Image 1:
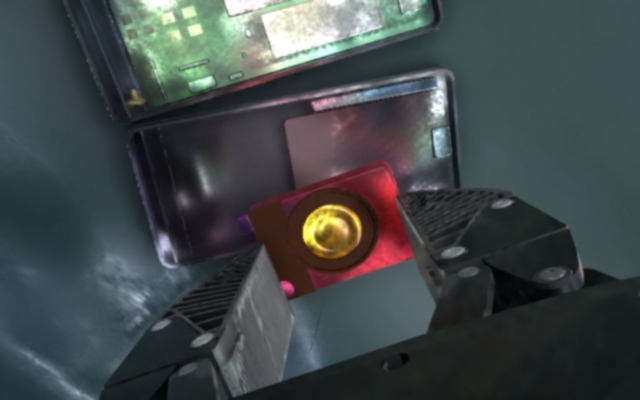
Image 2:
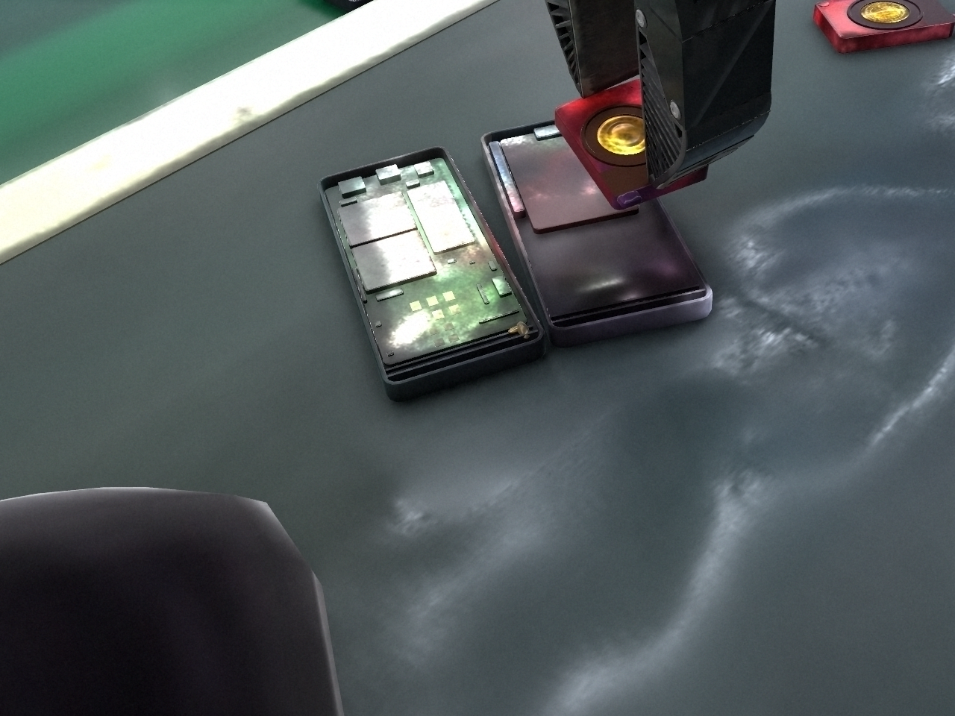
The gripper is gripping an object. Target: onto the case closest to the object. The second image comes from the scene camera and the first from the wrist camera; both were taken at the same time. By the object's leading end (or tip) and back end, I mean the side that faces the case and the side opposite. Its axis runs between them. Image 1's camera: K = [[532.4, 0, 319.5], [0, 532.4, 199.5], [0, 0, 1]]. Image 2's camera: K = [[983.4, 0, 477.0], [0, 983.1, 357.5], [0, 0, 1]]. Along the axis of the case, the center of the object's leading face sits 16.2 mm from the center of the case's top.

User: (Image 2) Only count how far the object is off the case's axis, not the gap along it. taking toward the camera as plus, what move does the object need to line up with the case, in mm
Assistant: +7.4 mm
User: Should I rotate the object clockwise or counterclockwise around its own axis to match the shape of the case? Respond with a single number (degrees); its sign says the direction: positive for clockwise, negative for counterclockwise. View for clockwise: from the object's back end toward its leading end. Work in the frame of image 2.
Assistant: +10
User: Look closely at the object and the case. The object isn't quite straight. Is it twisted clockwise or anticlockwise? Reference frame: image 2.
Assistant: anticlockwise
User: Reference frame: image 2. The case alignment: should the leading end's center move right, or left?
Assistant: Left
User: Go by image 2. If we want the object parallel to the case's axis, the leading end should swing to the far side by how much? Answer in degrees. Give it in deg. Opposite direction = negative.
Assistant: -9
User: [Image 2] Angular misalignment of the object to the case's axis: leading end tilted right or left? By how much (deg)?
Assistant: Left, 2°
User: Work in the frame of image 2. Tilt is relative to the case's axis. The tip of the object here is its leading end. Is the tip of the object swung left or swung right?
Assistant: It's swung left.
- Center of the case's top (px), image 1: x=307, y=169
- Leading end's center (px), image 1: x=332, y=227
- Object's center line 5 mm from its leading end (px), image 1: x=333, y=233
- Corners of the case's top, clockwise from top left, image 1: x=120, y=129, x=454, y=65, x=466, y=204, x=162, y=272
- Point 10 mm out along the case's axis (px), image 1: x=312, y=176
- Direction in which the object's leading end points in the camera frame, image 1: [-0.02, -0.30, 0.95]
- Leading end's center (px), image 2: x=628, y=150
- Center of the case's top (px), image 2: x=583, y=206
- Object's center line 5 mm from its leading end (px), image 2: x=629, y=138
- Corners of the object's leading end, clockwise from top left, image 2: x=552, y=123, x=640, y=92, x=710, y=179, x=615, y=214
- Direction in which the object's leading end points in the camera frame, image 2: [0.09, 0.58, 0.81]
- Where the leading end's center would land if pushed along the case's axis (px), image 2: x=628, y=190
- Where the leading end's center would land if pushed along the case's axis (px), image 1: x=323, y=212
